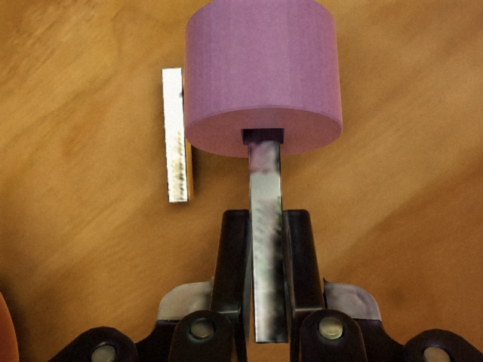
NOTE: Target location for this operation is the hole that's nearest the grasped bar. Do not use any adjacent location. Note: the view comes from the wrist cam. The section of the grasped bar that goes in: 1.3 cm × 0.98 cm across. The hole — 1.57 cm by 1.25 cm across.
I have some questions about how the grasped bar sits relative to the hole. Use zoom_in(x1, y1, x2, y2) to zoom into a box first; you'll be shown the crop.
zoom_in(160, 90, 390, 320)
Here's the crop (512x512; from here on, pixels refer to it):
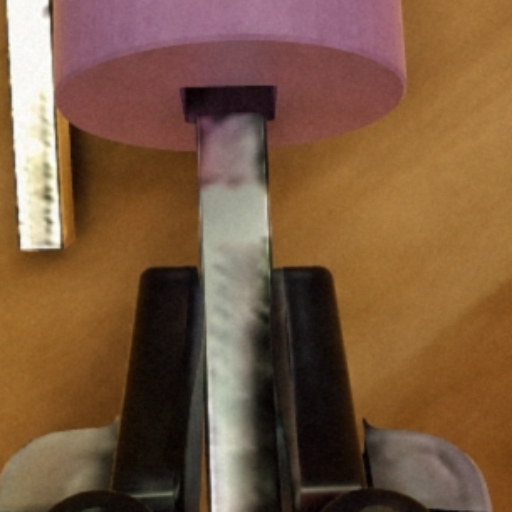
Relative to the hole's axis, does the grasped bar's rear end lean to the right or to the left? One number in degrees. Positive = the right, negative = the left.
-0.8
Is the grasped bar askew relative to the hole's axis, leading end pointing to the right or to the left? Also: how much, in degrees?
Right, 0.8°
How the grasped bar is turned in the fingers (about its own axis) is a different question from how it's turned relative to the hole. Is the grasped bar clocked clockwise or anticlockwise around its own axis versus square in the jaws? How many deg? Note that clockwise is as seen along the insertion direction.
Anticlockwise, 0.6°
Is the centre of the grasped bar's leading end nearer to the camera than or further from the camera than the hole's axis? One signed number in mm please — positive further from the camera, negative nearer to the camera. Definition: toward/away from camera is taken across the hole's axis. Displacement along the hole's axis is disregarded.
+5.9
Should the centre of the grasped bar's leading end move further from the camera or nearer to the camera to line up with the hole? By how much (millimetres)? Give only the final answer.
Nearer, 5.9 mm
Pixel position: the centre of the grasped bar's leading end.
(232, 127)
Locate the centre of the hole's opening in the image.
(229, 104)
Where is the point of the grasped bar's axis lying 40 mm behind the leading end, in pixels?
(237, 422)
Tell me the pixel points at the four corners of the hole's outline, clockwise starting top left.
(178, 87), (277, 83), (274, 120), (185, 124)
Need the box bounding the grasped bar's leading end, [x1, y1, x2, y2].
[195, 110, 266, 143]
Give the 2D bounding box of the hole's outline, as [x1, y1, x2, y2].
[178, 83, 277, 124]
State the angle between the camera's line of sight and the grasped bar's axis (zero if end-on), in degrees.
70.9°
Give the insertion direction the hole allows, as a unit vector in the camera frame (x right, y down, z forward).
[-0.02, -0.97, 0.22]
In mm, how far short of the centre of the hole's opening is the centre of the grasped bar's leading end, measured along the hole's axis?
1.3 mm
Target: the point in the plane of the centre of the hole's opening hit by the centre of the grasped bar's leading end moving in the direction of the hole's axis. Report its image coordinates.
(231, 118)
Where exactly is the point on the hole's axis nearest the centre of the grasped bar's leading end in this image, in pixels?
(229, 114)
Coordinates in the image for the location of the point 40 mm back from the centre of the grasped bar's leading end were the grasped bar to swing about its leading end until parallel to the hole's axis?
(241, 422)
